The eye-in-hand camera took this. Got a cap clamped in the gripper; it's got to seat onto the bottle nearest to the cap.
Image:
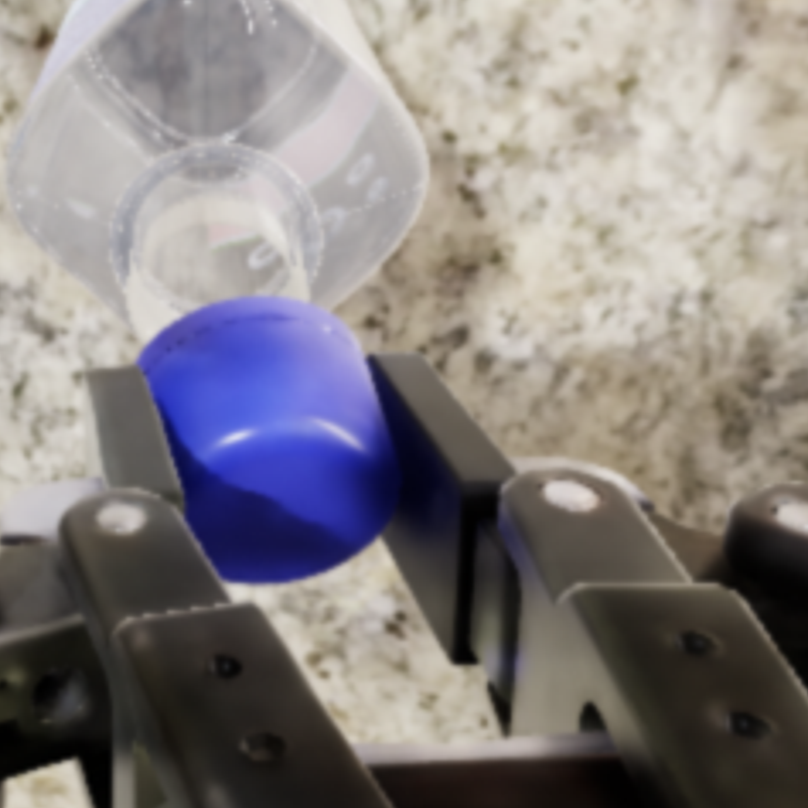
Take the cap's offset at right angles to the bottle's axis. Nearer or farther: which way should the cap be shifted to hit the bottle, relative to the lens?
Nearer

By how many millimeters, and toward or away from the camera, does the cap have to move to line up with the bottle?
5.2 mm toward the camera.

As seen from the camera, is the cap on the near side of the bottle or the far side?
far

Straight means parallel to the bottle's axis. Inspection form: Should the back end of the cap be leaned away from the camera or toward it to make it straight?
The back end should be leaned 19° toward the camera.

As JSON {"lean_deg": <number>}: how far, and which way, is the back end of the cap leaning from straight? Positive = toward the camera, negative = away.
{"lean_deg": -19}

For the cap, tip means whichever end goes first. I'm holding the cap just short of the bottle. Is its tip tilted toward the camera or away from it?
Toward the camera.

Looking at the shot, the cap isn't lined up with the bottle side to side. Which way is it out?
Right

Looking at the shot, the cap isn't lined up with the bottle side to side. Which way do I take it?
Left

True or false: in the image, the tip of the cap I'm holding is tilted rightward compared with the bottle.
False

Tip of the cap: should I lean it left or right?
Right.
